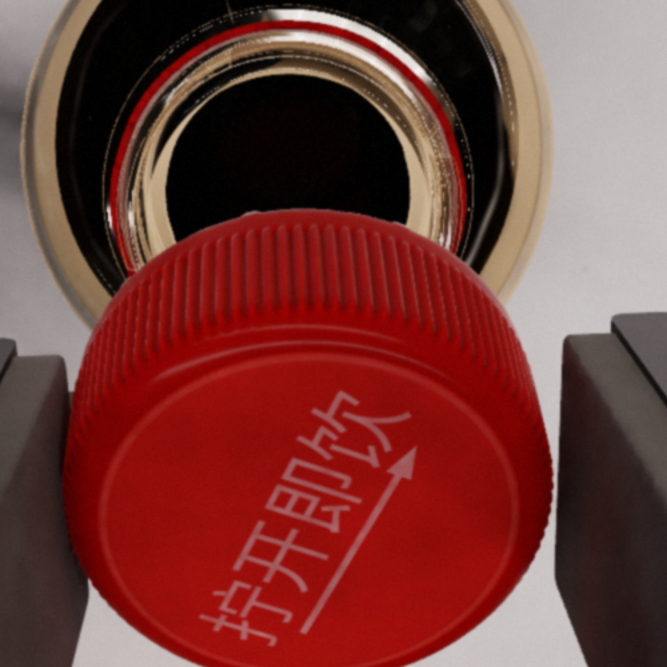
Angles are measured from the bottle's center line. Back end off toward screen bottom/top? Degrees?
Toward screen bottom, 21°
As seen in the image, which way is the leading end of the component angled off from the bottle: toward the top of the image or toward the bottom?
top
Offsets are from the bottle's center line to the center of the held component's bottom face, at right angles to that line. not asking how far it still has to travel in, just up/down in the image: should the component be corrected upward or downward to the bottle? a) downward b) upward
b
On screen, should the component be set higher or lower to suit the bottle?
higher
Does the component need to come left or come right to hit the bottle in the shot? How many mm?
Left, 1.0 mm
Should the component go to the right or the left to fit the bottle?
It should go to the left.
